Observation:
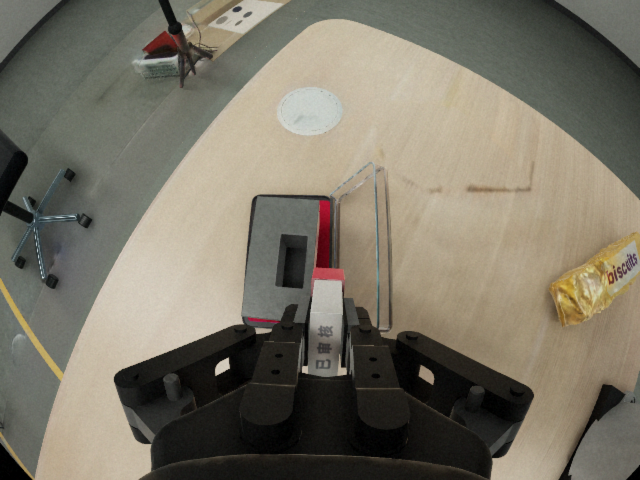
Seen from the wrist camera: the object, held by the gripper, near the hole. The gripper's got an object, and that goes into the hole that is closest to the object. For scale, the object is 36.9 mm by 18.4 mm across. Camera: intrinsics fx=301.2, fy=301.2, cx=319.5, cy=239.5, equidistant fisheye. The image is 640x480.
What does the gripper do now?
Tilt the object's back end 2.5° right and 26.1° up in the image, pivoting on its lower end. Move the object 24.5 mm left and 26.6 mm up in the image. Then guide it straight in.
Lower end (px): [327, 296]
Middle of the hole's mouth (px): [291, 260]
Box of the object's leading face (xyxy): [311, 267, 343, 323]
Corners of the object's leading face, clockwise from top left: [313, 267], [343, 268], [339, 323], [311, 321]
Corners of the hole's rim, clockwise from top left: [280, 233], [307, 236], [303, 288], [275, 286]
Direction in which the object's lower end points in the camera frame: [0.04, -0.18, 0.98]
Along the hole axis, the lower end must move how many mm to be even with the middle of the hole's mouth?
Unclear from nearly end-on: probably 14 to 37 mm. A side view would help.
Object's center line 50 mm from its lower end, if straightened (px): [329, 286]
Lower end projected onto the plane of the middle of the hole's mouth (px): [326, 298]
